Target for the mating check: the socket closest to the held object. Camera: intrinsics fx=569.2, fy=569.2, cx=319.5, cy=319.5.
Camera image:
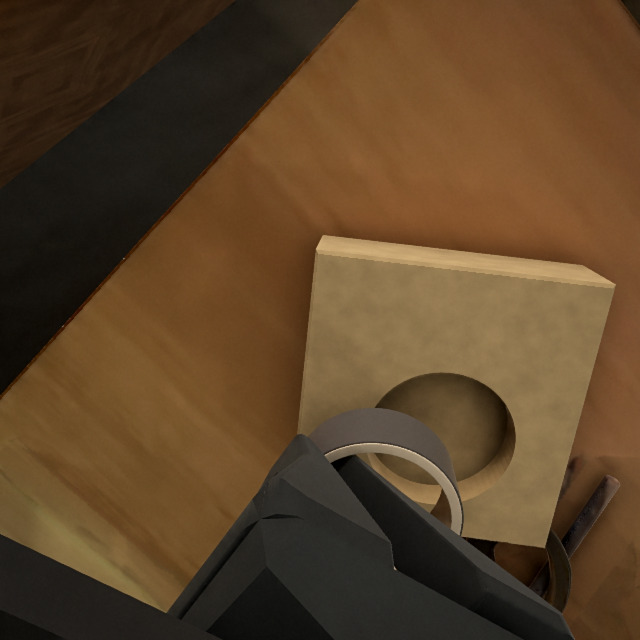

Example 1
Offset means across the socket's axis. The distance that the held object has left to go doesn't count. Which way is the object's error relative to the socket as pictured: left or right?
Left
